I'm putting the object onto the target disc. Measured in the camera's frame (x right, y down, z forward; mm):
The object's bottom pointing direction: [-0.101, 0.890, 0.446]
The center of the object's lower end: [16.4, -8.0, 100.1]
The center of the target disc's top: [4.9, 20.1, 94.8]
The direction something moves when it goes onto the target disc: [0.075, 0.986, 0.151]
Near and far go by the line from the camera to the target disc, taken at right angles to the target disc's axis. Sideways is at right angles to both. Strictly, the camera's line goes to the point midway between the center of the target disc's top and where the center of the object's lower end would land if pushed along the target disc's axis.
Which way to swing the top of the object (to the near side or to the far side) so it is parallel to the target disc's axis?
Far side
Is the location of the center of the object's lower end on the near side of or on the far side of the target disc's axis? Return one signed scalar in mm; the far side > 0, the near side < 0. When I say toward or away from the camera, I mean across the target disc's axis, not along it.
+10.8
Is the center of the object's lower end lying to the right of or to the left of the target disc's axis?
Right
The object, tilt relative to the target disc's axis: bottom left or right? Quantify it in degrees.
Left, 12°
